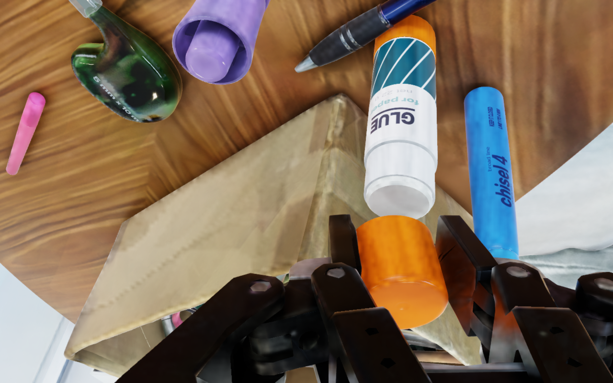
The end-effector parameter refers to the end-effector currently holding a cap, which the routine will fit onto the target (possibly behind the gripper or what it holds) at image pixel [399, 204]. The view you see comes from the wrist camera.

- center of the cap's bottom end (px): [390, 243]
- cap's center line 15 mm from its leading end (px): [396, 279]
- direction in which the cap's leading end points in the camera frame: [0.00, -0.67, 0.74]
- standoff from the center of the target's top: 15.0 mm
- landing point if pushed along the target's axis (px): [392, 207]
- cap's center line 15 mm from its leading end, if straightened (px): [387, 282]
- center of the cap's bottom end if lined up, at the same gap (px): [397, 240]
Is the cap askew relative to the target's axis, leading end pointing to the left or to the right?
left
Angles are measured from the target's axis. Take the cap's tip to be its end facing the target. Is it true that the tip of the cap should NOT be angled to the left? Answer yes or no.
yes
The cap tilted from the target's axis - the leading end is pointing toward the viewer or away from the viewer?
away
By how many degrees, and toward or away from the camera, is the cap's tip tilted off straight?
8 degrees, away from the camera.
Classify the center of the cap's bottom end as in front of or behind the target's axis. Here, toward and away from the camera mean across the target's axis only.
behind
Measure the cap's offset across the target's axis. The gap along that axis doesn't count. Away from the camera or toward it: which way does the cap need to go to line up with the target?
toward
